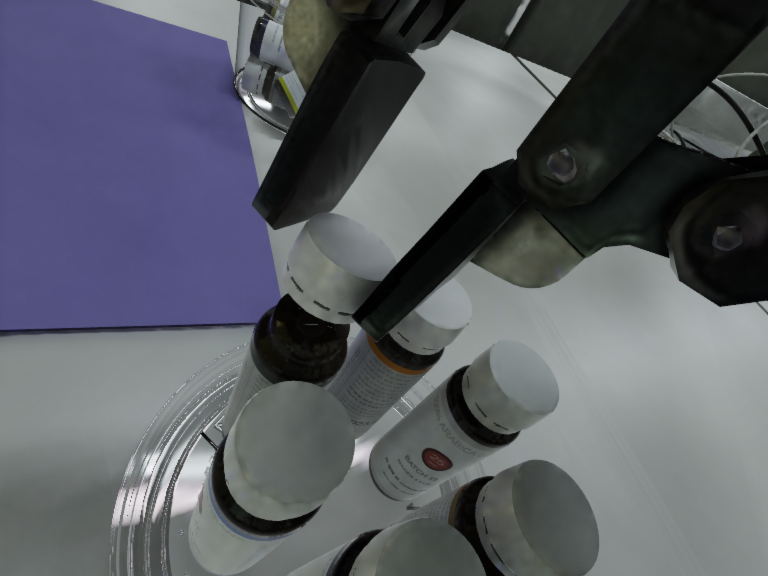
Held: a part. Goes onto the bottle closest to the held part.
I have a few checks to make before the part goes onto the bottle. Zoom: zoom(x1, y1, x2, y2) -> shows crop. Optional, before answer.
zoom(230, 230, 410, 410)
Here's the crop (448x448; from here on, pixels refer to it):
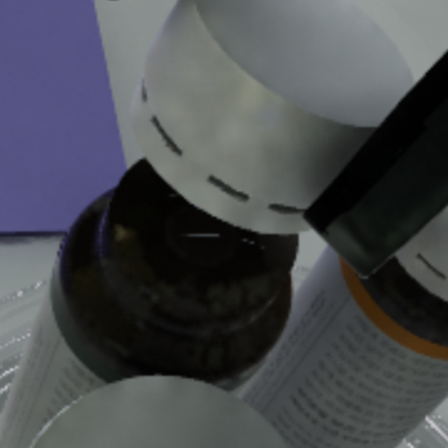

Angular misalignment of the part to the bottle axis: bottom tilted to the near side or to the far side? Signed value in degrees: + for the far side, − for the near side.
-12

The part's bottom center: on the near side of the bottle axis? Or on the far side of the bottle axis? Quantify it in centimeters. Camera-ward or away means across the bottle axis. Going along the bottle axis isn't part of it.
0.2 cm to the far side

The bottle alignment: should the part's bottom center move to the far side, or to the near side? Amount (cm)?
0.2 cm to the near side

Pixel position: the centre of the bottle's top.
(208, 221)

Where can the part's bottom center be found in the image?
(239, 147)

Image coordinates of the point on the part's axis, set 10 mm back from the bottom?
(291, 66)

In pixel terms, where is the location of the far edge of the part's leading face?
(265, 92)

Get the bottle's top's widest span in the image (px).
193

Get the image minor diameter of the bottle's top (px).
152

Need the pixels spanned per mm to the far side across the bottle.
8.4

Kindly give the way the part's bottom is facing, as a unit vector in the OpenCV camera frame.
[-0.51, 0.69, 0.51]

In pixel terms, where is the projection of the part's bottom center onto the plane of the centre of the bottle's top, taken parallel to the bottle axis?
(209, 205)

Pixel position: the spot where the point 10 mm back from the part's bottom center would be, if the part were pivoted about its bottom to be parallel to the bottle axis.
(275, 74)
